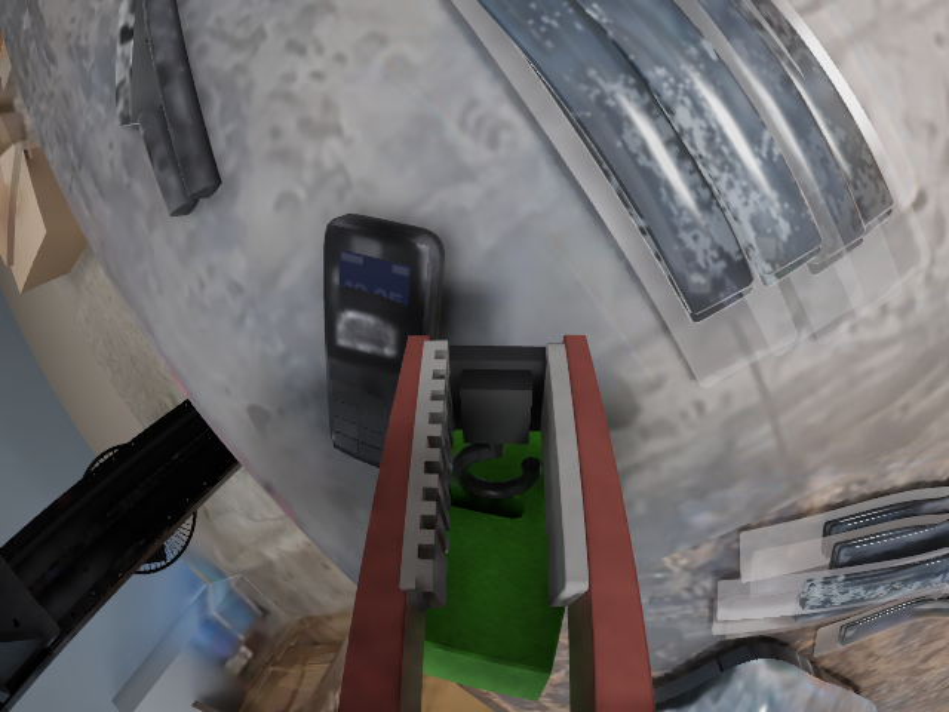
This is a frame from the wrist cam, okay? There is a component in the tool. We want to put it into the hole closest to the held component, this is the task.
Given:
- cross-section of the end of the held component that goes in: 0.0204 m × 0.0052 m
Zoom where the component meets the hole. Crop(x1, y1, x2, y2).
crop(300, 280, 580, 560)
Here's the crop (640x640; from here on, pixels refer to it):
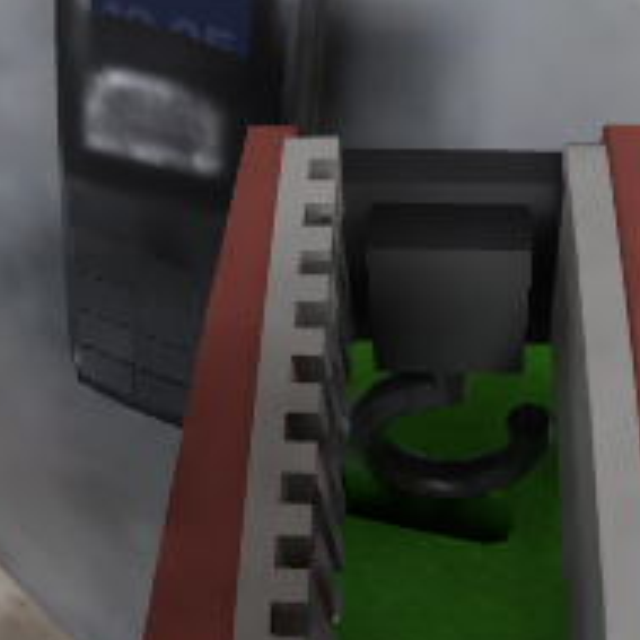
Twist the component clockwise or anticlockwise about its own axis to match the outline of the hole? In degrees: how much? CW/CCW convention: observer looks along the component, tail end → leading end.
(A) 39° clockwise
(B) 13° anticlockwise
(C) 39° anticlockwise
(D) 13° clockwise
D
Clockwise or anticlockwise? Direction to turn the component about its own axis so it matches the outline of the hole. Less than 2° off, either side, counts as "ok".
Clockwise
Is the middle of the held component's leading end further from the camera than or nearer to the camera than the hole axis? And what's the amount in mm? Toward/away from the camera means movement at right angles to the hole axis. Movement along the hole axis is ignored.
Nearer, 0.1 mm
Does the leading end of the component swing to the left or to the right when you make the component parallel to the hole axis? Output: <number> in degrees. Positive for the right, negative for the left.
1
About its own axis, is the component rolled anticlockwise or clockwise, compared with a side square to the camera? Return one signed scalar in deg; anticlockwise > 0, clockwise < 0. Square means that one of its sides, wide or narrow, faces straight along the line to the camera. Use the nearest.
-1
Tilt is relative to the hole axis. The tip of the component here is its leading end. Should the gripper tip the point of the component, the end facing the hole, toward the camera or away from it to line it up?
Toward the camera
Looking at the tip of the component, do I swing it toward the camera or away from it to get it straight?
Toward
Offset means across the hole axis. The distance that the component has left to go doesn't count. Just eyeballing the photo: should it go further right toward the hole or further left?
It should go further left.
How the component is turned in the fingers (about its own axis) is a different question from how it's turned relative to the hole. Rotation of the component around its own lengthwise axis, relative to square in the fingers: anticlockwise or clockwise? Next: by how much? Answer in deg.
Clockwise, 2°
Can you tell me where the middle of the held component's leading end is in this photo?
(448, 491)
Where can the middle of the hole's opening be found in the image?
(418, 506)
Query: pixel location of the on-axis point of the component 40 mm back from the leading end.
(450, 206)
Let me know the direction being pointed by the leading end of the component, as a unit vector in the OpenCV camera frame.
[0.03, 0.77, 0.64]
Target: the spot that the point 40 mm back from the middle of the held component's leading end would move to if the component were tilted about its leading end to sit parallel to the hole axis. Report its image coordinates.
(440, 194)
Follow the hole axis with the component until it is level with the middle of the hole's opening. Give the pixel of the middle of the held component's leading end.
(448, 505)
